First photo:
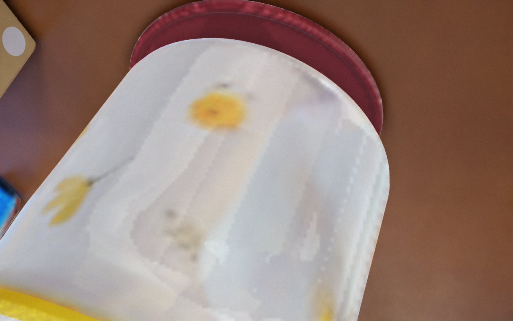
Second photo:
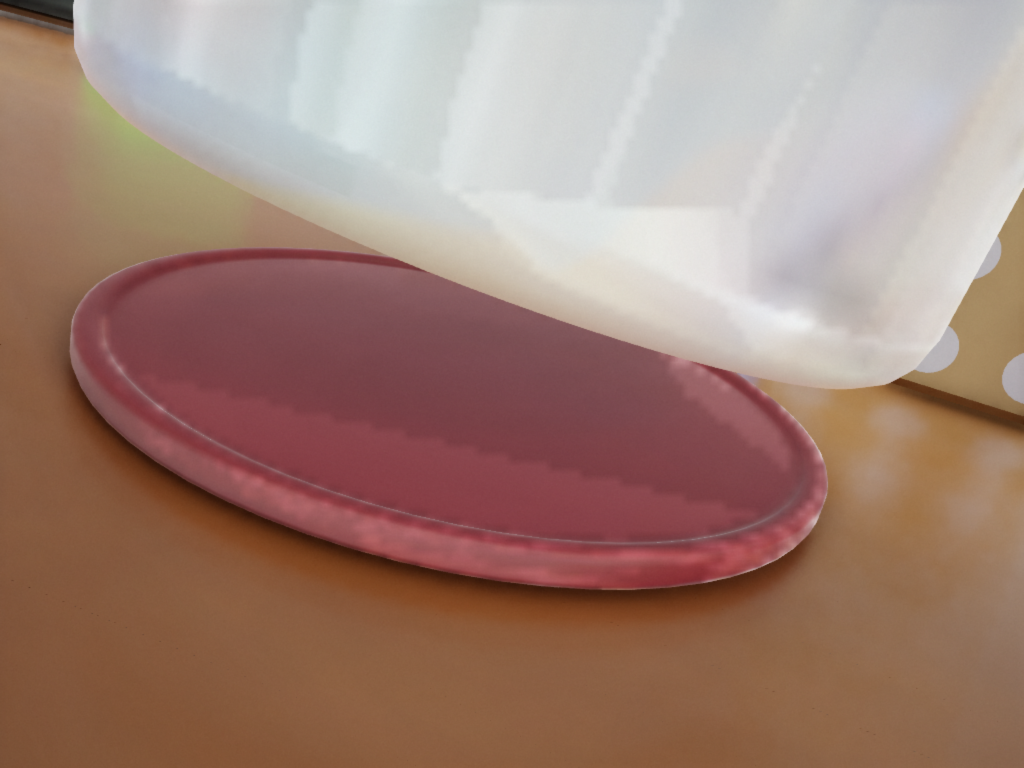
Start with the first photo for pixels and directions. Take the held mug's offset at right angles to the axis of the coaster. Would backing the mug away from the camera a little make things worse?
No
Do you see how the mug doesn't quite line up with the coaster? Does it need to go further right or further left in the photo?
It needs to go further left.
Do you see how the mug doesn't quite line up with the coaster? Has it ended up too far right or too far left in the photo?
It's ended up too far right.
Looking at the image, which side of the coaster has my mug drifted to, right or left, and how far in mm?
Right, 4.2 mm
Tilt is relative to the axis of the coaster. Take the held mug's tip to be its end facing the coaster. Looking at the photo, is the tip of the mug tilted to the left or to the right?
To the right.
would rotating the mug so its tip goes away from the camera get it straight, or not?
no
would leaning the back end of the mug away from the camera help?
yes
